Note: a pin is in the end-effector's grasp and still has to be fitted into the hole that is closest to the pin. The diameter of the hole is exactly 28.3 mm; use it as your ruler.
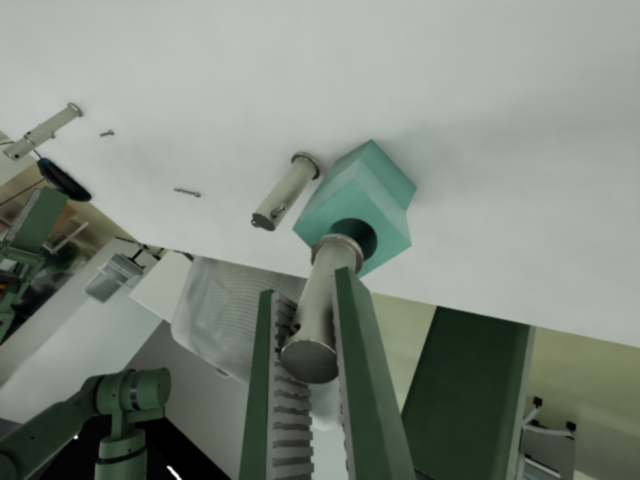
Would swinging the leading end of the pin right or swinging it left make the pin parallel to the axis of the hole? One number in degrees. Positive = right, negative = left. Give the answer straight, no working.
0
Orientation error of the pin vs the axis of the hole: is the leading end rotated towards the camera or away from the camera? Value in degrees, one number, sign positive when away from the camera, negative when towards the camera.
1
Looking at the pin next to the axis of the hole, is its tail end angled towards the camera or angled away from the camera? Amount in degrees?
towards, 1°
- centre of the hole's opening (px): (351, 241)
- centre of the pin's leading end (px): (336, 256)
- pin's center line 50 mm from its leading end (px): (319, 327)
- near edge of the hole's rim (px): (356, 218)
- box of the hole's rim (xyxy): [325, 218, 377, 263]
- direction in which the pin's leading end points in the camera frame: [0.17, -0.45, 0.87]
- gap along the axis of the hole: 18.4 mm
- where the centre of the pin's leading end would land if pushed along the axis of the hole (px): (341, 239)
